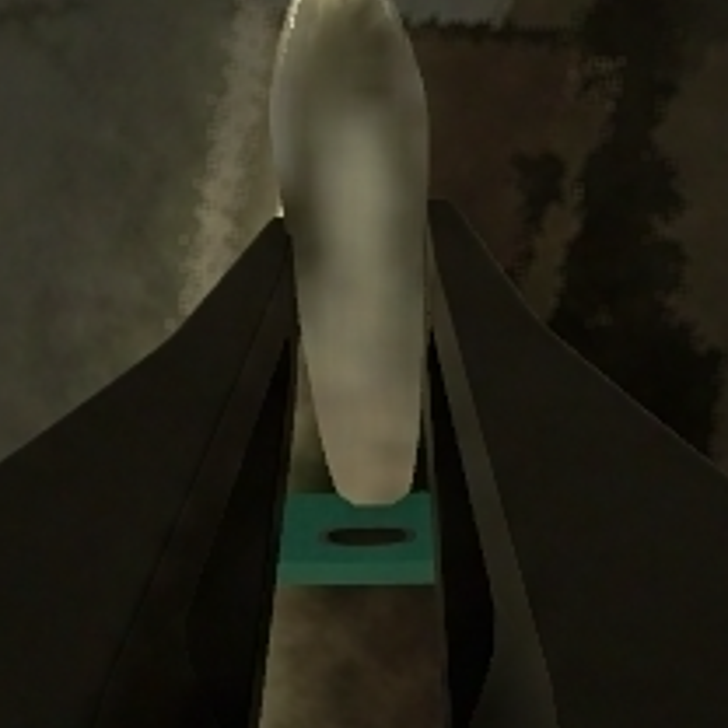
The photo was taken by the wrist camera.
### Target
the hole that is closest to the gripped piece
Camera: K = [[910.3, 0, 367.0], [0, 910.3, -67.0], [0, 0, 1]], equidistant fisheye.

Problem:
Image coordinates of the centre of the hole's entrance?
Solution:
(366, 536)
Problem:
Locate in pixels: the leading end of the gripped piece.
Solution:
(375, 504)
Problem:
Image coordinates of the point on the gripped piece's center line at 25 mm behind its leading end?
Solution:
(369, 422)
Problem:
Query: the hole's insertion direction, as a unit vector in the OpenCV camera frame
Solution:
[0.11, 0.74, 0.67]
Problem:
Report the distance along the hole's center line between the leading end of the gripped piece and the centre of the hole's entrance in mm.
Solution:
Unclear from nearly end-on: roughly 19 to 39 mm. A side view would settle it.
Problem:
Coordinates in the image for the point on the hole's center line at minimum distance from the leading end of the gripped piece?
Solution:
(344, 504)
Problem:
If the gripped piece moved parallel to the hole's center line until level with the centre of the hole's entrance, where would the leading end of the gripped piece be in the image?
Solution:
(391, 535)
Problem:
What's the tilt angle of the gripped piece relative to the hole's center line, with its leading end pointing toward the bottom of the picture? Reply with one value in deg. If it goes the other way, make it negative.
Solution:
17
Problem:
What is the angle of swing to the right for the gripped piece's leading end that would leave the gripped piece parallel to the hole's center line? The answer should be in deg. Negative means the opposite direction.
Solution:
4
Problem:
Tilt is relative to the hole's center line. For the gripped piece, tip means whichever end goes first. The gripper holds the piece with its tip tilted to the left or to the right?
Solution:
The tip is tilted to the left.
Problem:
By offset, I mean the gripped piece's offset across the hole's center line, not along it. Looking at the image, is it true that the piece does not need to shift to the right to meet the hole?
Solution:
Yes
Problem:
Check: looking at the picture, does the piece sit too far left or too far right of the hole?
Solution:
Too far right
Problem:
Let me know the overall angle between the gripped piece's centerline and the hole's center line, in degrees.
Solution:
18
